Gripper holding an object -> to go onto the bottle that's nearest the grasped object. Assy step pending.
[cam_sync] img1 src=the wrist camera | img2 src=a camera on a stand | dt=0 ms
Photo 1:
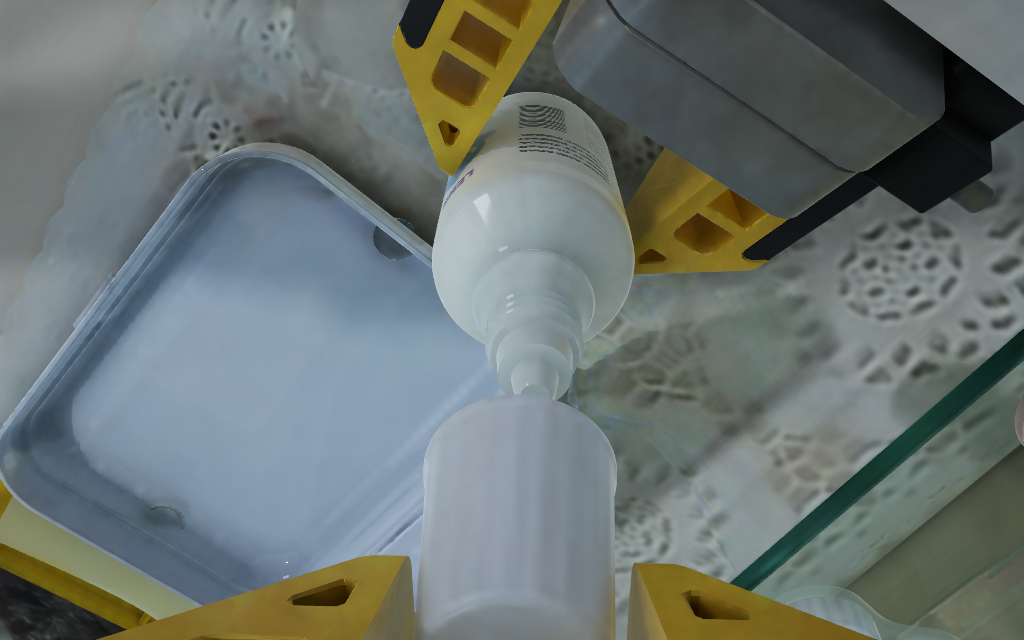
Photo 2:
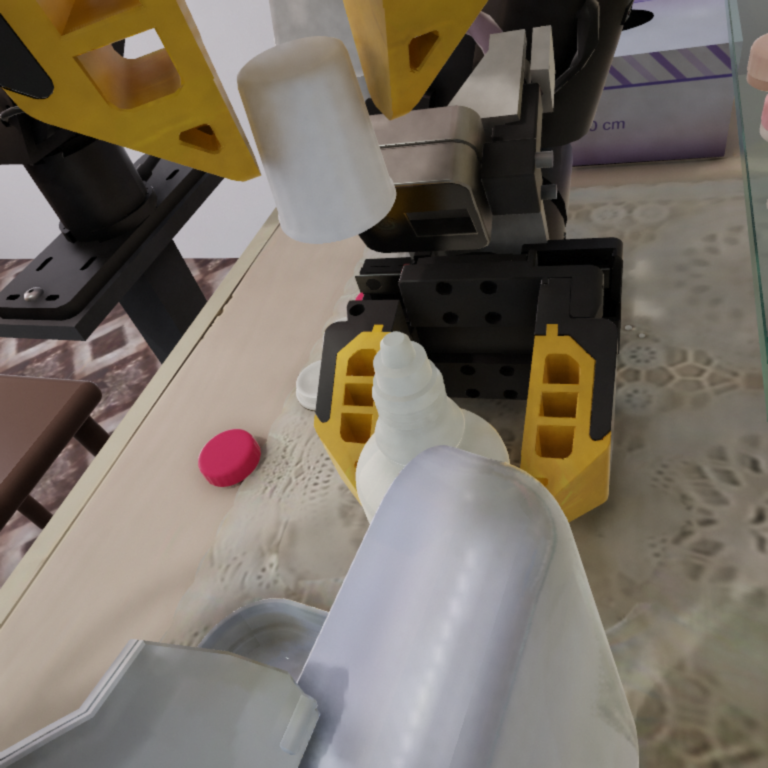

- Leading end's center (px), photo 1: (520, 471)
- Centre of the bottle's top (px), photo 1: (535, 396)
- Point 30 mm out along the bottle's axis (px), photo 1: (534, 520)
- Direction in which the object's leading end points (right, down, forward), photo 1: [0.03, -0.49, 0.87]
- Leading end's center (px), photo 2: (338, 208)
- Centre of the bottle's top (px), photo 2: (393, 338)
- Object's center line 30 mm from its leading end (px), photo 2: (289, 59)
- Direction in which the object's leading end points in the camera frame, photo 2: [0.23, 0.67, 0.70]
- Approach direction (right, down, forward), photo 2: [0.24, 0.68, 0.69]
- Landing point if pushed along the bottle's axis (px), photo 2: (374, 320)
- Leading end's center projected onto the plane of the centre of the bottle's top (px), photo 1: (523, 350)
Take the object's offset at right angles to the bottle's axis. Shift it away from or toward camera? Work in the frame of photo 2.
Toward
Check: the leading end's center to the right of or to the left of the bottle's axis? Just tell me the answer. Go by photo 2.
Left
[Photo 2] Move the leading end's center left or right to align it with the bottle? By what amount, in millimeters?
Right, 3 mm
